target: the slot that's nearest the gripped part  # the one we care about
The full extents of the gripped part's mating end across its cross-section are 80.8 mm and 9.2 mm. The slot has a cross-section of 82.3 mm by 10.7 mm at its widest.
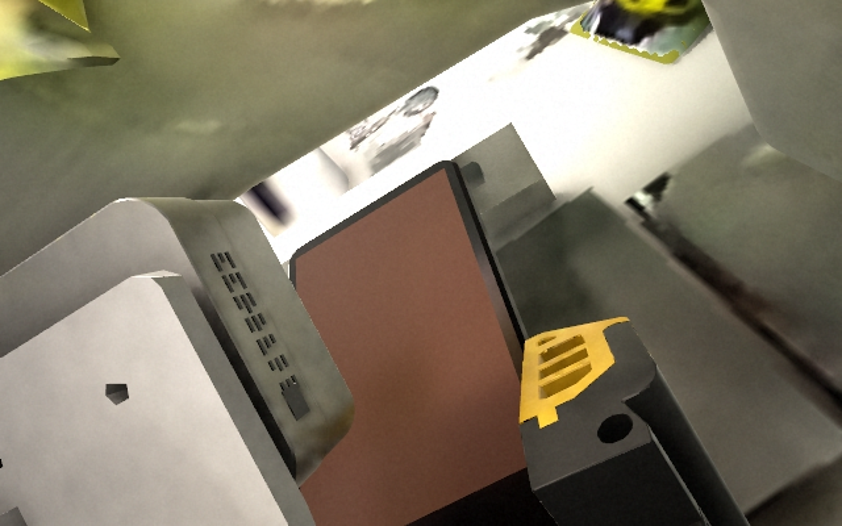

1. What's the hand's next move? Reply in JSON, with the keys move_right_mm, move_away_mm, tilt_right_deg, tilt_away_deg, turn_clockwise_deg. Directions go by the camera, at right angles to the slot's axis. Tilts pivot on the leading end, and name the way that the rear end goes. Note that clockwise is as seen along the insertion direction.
{"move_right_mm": 9.8, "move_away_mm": 5.5, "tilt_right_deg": -6, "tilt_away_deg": -11, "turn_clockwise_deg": 0}
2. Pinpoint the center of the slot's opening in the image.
(396, 221)
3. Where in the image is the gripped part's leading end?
(372, 211)
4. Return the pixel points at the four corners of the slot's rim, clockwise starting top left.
(308, 261), (475, 159), (488, 180), (323, 279)
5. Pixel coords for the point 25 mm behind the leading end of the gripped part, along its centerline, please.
(378, 248)
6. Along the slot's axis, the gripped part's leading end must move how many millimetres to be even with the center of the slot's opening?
1.5 mm
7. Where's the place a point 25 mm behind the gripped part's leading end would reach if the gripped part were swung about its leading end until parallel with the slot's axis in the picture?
(371, 238)
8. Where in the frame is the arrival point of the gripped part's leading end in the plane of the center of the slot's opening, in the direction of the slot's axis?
(372, 209)
